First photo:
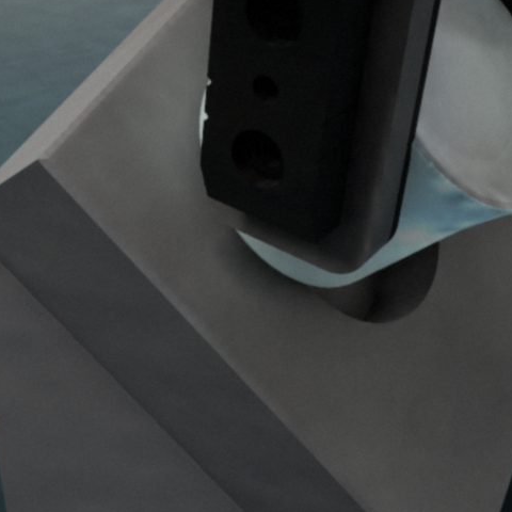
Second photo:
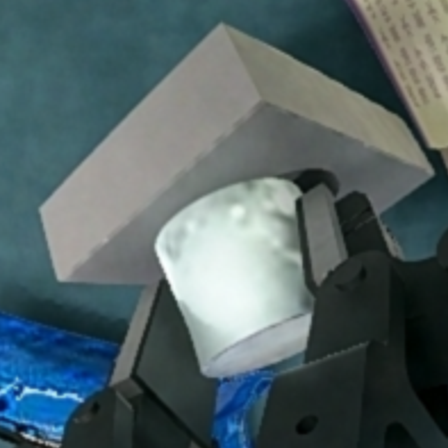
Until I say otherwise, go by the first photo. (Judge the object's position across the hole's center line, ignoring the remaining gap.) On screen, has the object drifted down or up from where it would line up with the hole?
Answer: Up
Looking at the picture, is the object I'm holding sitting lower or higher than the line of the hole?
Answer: higher
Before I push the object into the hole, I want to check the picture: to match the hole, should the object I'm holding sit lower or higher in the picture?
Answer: lower
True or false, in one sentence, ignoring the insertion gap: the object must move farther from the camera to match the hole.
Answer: True, it must move farther from the camera.
